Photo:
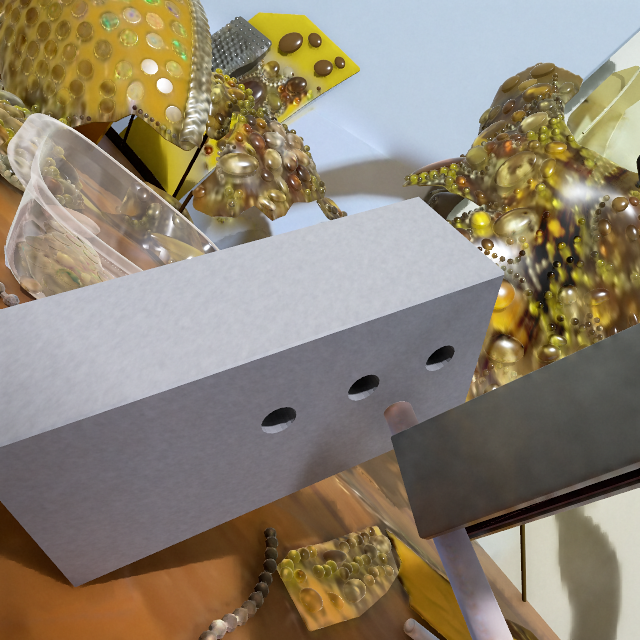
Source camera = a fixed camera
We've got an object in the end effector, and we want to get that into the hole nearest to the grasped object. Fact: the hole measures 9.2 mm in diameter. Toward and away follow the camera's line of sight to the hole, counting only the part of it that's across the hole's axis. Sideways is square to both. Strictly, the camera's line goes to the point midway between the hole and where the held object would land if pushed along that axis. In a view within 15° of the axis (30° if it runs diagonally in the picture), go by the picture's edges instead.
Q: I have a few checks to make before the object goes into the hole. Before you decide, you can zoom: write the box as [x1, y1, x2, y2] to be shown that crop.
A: [320, 340, 420, 440]
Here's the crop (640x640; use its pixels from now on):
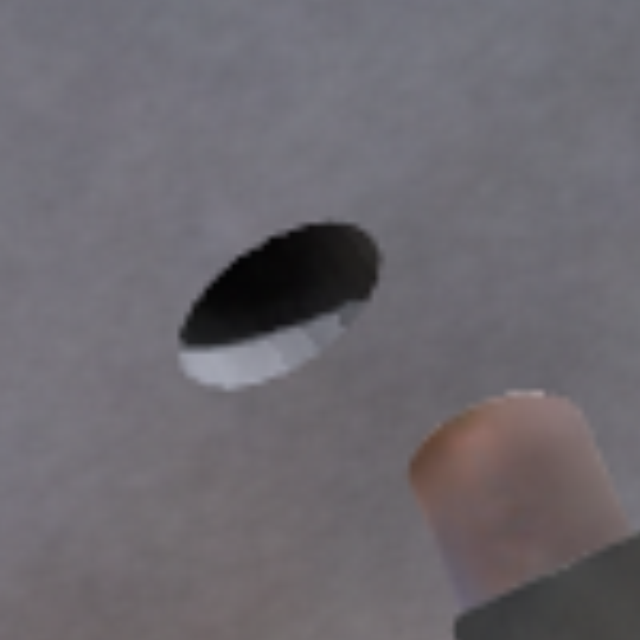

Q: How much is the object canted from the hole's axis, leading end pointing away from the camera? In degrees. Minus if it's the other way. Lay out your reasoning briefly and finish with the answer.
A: If it were straight, the object would be seen about 62° from end-on
It's seen about 65° from end-on
Its rear end leans 65 - 62 = 3° away from the camera, so its leading end points toward the camera
Answer: -3

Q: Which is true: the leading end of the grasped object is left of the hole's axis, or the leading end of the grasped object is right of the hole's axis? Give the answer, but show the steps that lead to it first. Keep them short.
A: Leading end at (490, 437), hole at (280, 306)
Gap along the axis ≈ 8.3 mm
Pushed straight in, it lands at (383, 286)
Its miss has a component of 95.9 px right
Scale that way ≈ 24.89 px/mm
Offset = 95.9 / 24.89 = 3.9 mm
Answer: Right

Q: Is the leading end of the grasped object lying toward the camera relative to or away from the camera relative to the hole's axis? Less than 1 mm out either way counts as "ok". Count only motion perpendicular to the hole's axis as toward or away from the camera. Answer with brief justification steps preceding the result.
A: Leading end at (490, 437), hole at (280, 306)
Gap along the axis ≈ 8.3 mm
Pushed straight in, it lands at (383, 286)
Its miss has a component of 42.1 px away from the camera
Scale that way ≈ 13.17 px/mm
Offset = 42.1 / 13.17 = 3.2 mm
Answer: Away

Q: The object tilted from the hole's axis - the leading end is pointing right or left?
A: Right

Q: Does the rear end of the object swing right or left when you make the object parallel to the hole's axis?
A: Right

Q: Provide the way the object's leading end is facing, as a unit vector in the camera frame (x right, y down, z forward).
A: [-0.27, -0.75, 0.60]
